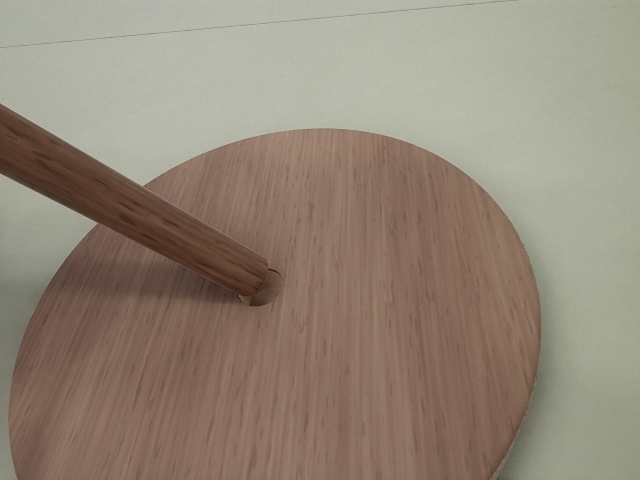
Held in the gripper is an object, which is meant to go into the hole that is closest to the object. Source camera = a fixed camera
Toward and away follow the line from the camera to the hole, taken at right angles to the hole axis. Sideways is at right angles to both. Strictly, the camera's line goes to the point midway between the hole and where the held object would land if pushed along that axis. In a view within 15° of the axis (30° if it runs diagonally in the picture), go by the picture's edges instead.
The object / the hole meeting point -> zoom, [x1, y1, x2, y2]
[140, 180, 350, 390]
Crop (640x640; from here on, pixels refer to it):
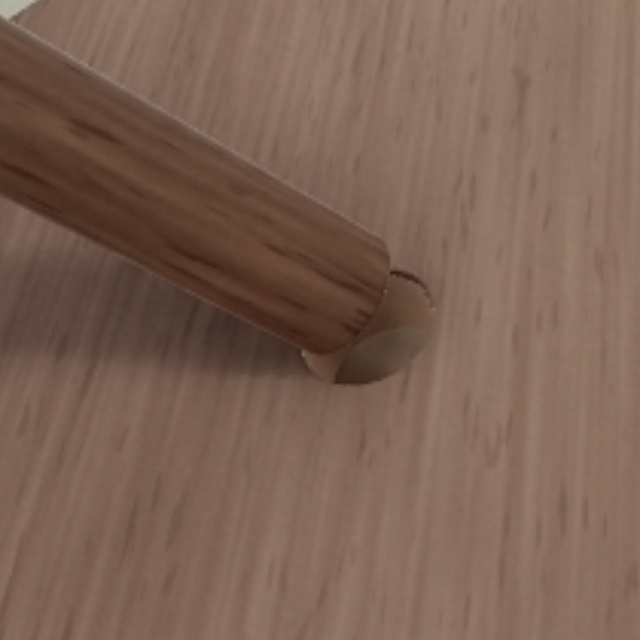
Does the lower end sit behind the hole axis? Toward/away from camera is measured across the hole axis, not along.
No
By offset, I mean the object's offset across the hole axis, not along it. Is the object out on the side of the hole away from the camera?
No
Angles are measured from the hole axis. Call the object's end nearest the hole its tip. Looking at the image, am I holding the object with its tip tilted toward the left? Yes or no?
No
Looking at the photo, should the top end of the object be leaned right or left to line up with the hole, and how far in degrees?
Right, 29.5°
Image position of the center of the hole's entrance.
[364, 323]
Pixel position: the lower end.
[350, 296]
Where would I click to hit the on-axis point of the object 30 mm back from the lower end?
[50, 135]
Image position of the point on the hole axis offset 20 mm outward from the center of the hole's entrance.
[294, 184]
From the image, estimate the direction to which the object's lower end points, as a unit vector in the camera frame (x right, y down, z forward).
[0.70, 0.46, 0.55]
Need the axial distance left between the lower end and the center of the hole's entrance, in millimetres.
5 mm
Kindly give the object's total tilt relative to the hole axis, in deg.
33.2°
